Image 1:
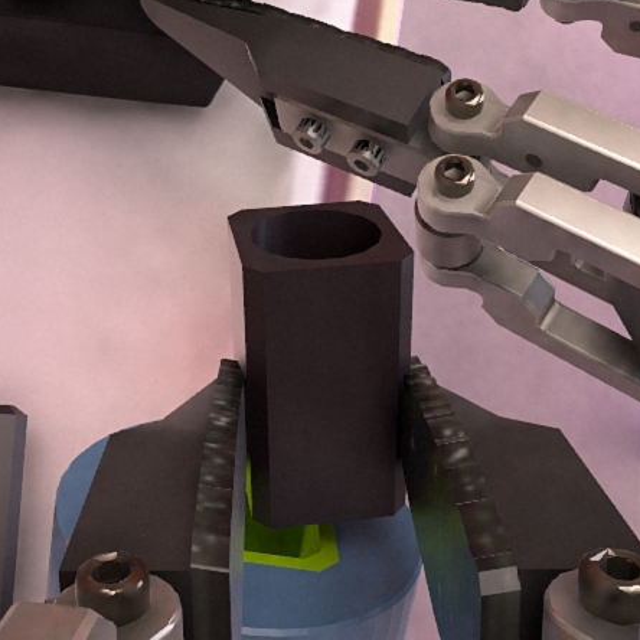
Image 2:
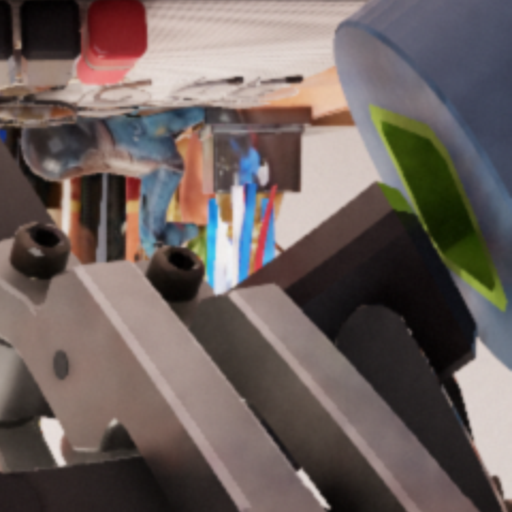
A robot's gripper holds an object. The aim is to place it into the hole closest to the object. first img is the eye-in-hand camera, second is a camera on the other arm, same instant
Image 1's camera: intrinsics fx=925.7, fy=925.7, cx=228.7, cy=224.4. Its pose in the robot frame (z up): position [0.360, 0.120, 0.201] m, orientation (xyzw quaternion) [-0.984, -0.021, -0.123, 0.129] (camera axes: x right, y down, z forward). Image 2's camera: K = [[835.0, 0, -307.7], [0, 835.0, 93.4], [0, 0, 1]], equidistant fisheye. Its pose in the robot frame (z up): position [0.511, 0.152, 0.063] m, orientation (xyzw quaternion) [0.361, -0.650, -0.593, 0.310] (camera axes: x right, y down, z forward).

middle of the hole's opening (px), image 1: (241, 503)
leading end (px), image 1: (317, 484)
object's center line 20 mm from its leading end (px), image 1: (316, 362)
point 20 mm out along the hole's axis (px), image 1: (261, 378)
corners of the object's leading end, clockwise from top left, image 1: (240, 451), (368, 438), (404, 523), (258, 539)
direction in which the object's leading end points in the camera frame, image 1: [0.04, 0.93, 0.37]
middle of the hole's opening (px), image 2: (437, 202)
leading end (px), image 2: (438, 254)
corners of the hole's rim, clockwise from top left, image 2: (374, 117), (437, 142), (500, 299), (436, 249)
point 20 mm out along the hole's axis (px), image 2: (316, 288)
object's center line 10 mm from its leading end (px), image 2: (372, 303)
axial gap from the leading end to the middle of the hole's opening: 5.4 mm
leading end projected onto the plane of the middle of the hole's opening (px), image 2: (472, 228)
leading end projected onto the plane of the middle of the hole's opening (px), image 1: (311, 517)

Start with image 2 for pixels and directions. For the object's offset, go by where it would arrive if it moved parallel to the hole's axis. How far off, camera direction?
8.8 mm too close to the camera.

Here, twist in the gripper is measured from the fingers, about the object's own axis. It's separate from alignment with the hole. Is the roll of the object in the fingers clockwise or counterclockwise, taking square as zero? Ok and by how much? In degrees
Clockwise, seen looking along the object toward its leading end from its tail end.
8° counterclockwise

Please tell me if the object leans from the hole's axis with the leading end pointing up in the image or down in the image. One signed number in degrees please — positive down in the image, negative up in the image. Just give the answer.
-1

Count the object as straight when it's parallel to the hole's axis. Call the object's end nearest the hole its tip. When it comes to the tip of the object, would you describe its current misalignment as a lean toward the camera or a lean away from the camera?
Toward

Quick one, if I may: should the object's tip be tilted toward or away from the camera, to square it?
Away

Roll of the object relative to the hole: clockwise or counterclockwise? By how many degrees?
8° counterclockwise
